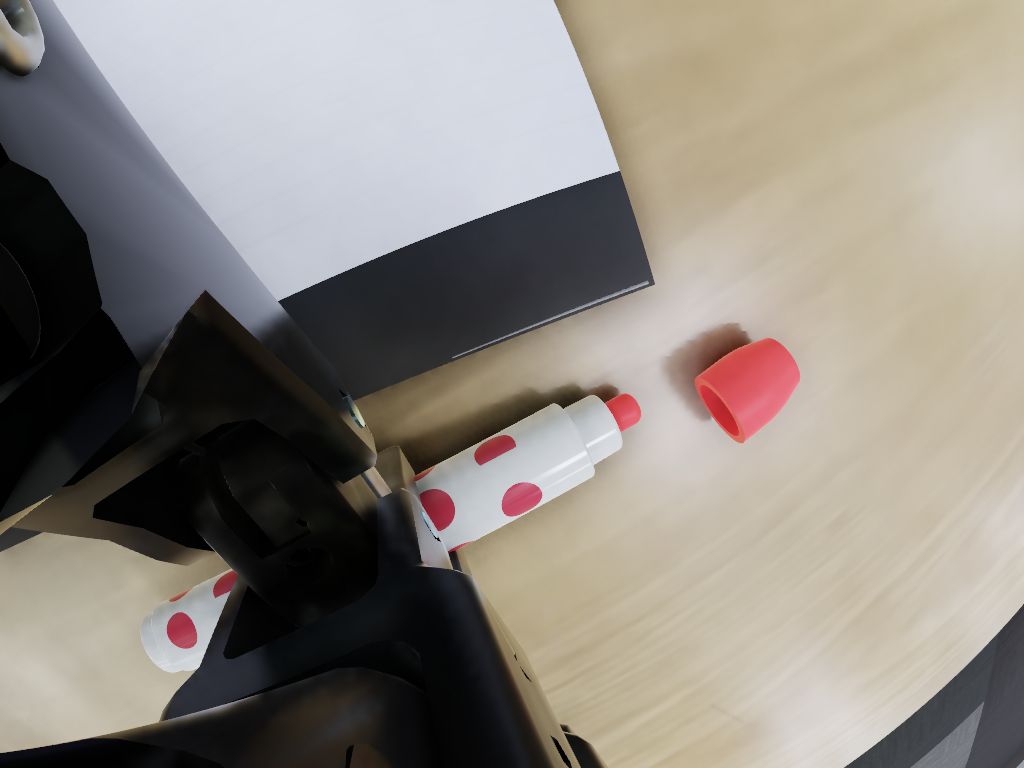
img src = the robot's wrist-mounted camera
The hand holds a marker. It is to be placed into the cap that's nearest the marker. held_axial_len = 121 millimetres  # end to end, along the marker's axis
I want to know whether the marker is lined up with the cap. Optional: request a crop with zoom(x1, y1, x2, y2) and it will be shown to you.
zoom(460, 220, 850, 610)
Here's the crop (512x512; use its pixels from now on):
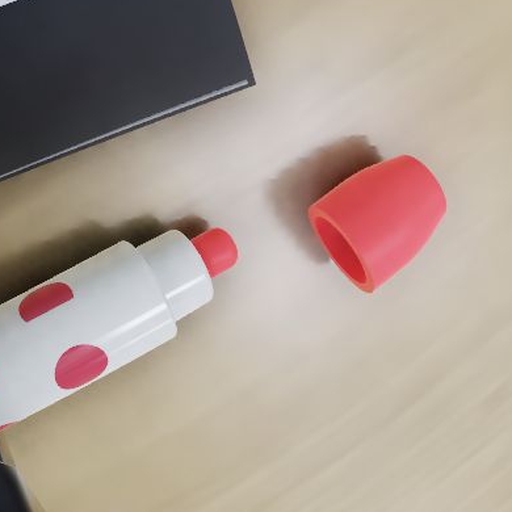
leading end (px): (230, 242)
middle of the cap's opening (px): (340, 250)
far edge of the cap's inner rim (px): (331, 254)
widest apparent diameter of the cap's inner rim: 81 px
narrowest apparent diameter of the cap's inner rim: 20 px
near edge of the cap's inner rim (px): (350, 245)
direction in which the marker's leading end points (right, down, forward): [0.88, -0.46, 0.13]
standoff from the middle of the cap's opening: 14.2 mm
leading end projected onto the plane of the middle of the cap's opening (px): (300, 191)
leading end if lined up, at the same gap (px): (271, 301)
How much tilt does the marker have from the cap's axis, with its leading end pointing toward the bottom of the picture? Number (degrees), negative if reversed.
5
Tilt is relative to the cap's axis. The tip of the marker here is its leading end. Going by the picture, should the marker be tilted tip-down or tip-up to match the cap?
tip-up
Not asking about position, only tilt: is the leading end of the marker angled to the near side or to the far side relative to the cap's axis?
far side
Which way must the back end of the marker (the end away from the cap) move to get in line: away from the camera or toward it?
Away from the camera
